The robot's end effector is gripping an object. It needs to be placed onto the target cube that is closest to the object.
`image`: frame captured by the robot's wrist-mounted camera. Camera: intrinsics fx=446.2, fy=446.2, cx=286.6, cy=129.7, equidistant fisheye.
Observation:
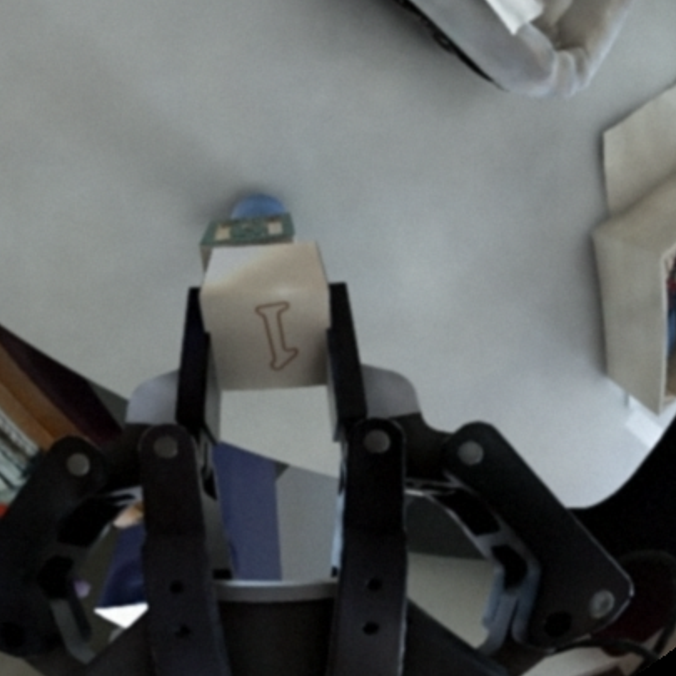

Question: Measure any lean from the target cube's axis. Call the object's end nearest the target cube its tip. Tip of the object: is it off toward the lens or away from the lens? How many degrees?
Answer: Toward the lens, 6°
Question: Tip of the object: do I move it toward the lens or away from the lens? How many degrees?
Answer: Away from the lens, 6°
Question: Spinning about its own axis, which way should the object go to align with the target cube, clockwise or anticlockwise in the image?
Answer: It should go anticlockwise.
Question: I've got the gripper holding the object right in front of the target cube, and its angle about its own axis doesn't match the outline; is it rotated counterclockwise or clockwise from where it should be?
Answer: It's rotated 2° clockwise from where it should be.
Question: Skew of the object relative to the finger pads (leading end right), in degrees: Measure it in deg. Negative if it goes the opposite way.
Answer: 0
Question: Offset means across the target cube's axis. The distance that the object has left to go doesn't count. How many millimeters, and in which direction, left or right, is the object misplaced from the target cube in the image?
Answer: 4.8 mm, right
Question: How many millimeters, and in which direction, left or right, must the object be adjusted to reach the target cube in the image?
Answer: 4.8 mm, left
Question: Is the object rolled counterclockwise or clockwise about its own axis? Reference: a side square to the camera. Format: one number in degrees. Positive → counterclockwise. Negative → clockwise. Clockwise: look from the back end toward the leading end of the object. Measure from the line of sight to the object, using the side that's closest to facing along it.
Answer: 7
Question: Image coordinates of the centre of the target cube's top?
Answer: (253, 285)
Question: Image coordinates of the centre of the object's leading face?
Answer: (268, 289)
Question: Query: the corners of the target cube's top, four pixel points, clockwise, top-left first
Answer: (198, 244), (295, 234), (305, 323), (213, 332)
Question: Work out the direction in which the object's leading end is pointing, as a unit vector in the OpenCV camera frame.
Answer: [-0.02, -0.13, 0.99]
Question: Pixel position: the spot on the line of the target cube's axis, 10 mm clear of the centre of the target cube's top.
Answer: (251, 298)
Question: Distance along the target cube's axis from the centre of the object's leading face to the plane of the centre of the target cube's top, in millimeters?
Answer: 3.6 mm
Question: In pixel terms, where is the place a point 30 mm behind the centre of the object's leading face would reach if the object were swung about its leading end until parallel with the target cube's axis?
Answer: (268, 335)
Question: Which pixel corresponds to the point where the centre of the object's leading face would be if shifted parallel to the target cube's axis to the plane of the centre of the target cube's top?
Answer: (268, 284)
